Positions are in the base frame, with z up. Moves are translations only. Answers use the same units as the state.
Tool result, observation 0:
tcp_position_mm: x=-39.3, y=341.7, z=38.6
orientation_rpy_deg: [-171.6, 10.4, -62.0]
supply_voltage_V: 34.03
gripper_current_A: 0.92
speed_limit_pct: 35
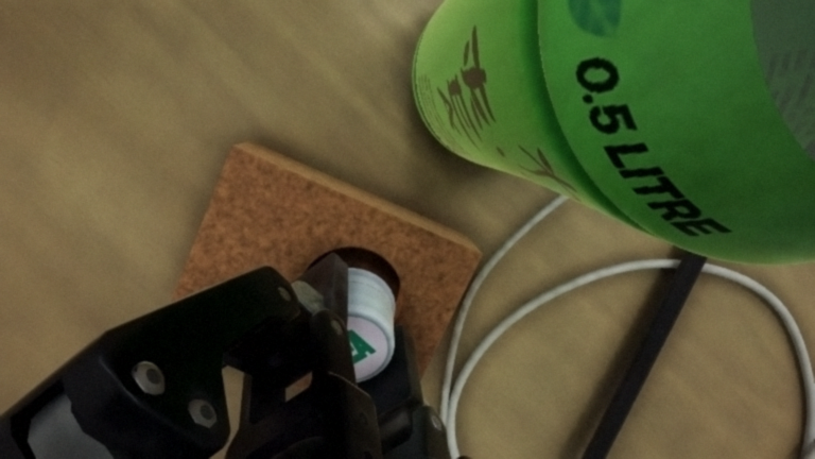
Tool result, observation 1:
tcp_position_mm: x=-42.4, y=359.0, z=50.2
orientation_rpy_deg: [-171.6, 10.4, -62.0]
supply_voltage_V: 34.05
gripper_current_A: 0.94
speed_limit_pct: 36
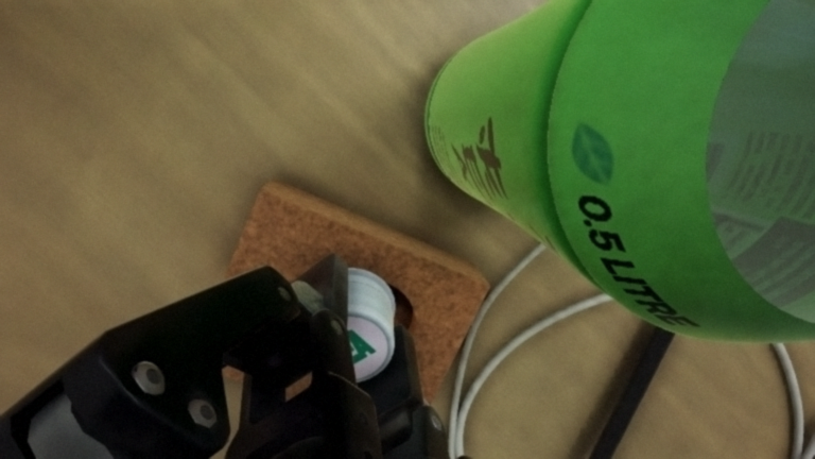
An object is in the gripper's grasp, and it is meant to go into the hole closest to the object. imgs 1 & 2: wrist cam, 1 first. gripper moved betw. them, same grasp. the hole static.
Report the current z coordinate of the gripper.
50.2
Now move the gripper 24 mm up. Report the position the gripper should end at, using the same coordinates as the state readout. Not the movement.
x=-42.4, y=359.0, z=74.2
